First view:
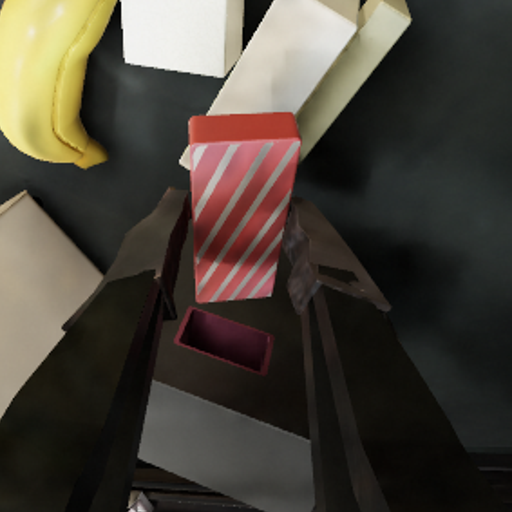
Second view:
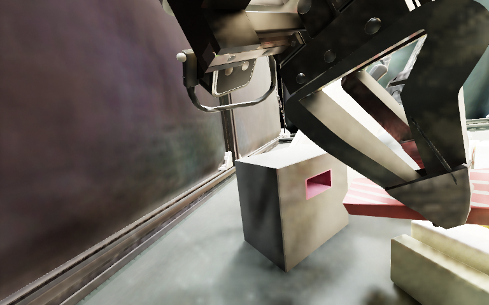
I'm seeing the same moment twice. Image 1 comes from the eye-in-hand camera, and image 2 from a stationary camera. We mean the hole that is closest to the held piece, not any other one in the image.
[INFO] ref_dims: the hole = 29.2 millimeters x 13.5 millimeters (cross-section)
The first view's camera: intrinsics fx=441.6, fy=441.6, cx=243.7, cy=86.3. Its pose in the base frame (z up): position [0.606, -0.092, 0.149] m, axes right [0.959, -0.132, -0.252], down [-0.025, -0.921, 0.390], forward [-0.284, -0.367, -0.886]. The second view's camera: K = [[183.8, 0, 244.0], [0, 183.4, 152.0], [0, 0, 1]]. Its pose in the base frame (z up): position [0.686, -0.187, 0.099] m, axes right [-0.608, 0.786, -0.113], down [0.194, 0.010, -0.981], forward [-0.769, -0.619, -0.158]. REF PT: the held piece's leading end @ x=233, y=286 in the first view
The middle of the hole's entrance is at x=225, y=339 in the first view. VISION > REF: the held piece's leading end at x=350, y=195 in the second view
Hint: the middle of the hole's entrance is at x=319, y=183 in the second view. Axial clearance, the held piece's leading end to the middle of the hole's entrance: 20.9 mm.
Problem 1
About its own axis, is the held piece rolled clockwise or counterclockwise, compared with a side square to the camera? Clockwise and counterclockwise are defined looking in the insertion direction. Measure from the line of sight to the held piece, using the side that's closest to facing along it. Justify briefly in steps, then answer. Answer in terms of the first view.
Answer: Across its leading end, its midline runs from x=195, y=290 to x=269, y=283
Square to the camera, that would run from x=196, y=283 to x=270, y=289
So it's rolled about 10° counterclockwise
So: Counterclockwise
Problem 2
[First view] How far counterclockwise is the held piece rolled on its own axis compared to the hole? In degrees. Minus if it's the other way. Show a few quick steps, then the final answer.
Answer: Across its leading end, its midline runs from x=195, y=290 to x=269, y=283
Matched to the hole, that would run from x=198, y=275 to x=269, y=297
So it's rolled about 23° counterclockwise
So: +23
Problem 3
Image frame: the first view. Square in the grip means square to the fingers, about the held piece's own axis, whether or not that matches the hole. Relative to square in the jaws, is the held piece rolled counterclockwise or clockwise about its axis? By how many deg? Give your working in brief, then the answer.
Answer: Across its leading end, its midline runs from x=195, y=290 to x=269, y=283
Square in the fingers, that would run from x=195, y=285 to x=270, y=288
So it's rolled about 8° counterclockwise
So: Counterclockwise, 8 deg
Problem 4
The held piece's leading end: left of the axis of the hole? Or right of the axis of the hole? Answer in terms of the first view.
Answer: Left
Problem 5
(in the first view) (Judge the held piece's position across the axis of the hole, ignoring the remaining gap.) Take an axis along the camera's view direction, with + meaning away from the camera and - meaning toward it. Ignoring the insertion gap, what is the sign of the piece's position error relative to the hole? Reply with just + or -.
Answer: +
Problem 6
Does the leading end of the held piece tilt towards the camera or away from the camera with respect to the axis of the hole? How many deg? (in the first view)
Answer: Away, 14 deg
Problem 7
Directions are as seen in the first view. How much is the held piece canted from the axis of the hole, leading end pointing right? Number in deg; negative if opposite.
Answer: +4
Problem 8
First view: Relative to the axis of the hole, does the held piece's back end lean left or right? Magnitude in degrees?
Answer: Left, 4 deg
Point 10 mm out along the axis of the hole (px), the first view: x=229, y=320
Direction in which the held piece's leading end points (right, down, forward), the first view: [-0.05, 0.77, 0.64]
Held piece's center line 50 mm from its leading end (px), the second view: x=471, y=195
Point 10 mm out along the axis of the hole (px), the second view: x=333, y=186
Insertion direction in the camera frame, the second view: [-0.57, -0.07, 0.82]
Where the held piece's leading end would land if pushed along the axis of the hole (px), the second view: x=321, y=188
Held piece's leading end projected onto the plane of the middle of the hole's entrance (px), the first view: x=224, y=327
